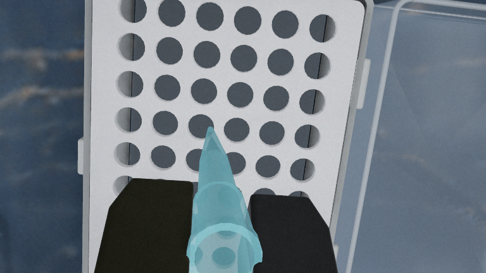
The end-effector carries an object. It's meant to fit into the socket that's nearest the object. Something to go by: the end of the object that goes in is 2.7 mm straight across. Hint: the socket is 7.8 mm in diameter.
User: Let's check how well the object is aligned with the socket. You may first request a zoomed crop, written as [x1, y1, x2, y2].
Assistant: [170, 80, 270, 180]
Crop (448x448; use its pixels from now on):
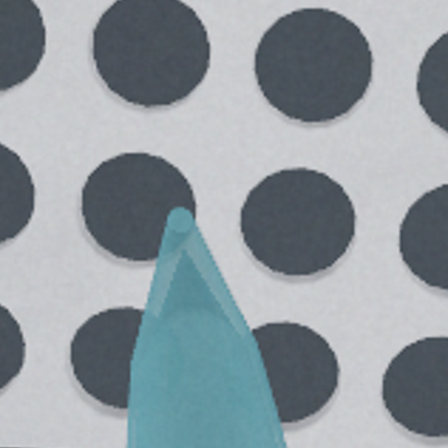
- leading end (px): (180, 220)
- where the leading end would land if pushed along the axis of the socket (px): (185, 198)
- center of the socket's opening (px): (137, 211)
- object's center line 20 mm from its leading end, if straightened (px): (159, 308)
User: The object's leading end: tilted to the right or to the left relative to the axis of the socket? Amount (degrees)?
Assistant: 5° left
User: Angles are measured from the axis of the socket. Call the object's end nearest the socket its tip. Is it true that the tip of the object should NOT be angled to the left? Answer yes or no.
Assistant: yes
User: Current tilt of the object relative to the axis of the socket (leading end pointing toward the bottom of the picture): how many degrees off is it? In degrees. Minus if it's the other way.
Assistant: 0
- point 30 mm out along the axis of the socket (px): (91, 346)
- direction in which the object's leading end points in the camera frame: [-0.10, -0.24, 0.97]
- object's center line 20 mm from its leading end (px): (190, 306)
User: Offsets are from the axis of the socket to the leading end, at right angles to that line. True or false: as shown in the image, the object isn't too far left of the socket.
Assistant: True
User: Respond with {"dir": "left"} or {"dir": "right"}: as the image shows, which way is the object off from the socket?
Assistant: {"dir": "right"}
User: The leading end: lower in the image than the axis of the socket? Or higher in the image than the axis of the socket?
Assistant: higher
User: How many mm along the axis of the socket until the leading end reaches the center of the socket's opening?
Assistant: Hard to tell when looking along the axis: probably 4 to 18 mm. A side view would help.
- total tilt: 5°
